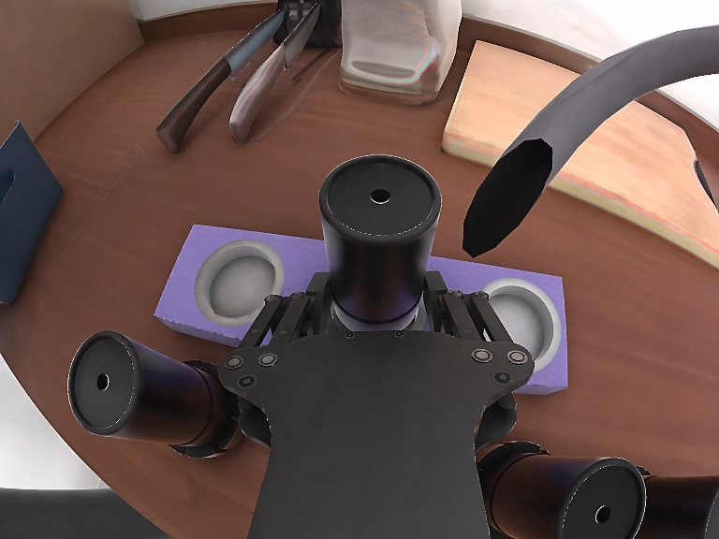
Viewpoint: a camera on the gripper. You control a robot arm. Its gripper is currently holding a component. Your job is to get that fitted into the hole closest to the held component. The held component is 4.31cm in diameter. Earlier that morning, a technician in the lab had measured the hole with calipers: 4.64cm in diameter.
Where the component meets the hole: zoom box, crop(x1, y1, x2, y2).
crop(250, 110, 500, 360)
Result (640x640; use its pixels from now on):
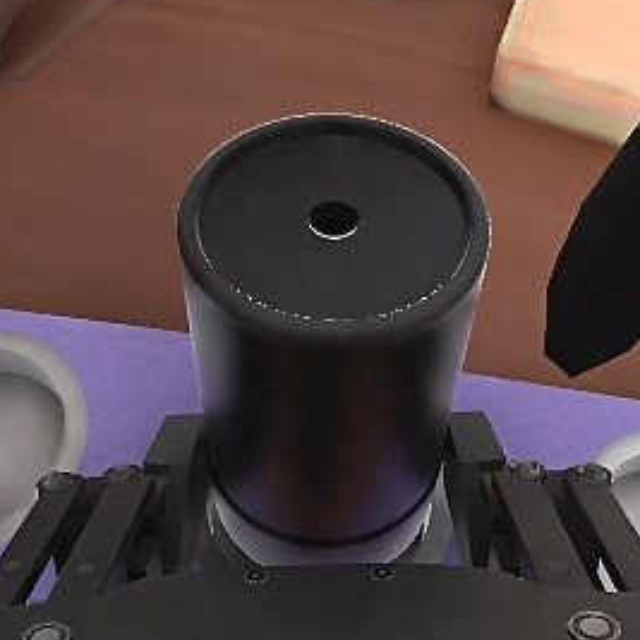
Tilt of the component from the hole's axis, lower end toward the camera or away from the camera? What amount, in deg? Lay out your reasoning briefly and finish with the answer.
If it were straight, the component would be seen about 23° from end-on
It's seen about 27° from end-on
Its rear end leans 27 - 23 = 4° away from the camera, so its lower end points toward the camera
Answer: 4° toward
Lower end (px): [322, 481]
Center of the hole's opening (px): [318, 494]
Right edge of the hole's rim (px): [431, 498]
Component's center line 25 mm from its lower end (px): [325, 416]
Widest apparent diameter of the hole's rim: 225 px
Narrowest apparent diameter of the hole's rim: 207 px
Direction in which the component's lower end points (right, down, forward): [0.02, 0.52, 0.85]
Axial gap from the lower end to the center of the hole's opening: 7.1 mm
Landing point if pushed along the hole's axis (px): [321, 494]
